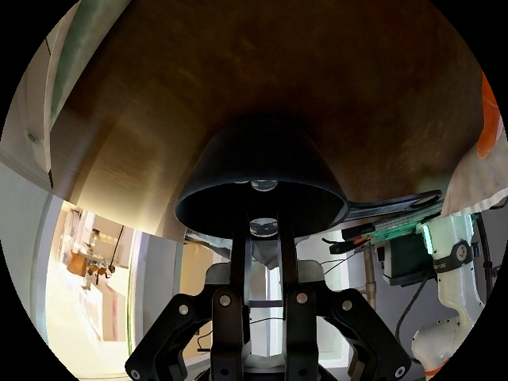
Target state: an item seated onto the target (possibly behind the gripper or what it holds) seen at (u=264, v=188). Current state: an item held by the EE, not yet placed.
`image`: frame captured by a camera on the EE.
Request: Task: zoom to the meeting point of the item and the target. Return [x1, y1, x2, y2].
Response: [210, 140, 310, 240]
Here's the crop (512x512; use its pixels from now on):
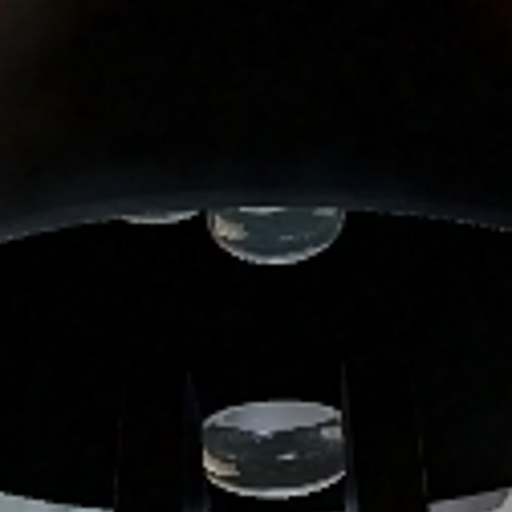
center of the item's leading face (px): (274, 417)
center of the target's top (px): (276, 250)
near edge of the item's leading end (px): (274, 396)
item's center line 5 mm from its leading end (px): (276, 459)
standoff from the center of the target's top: 26.3 mm
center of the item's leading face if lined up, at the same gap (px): (280, 437)
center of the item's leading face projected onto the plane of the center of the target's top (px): (270, 219)
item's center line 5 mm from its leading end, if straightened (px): (275, 459)
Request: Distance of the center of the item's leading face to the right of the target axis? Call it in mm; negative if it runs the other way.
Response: -0.6
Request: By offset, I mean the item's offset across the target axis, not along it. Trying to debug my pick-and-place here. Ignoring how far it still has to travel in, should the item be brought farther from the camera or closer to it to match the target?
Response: Farther
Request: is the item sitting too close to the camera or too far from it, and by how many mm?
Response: too close to the camera, 8.2 mm
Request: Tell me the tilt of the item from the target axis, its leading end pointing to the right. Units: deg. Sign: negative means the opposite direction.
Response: -1
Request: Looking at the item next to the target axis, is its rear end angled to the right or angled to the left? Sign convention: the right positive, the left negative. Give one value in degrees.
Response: 1
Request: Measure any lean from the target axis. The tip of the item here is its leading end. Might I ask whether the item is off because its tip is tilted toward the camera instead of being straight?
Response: Yes
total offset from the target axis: 8.2 mm
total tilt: 4°
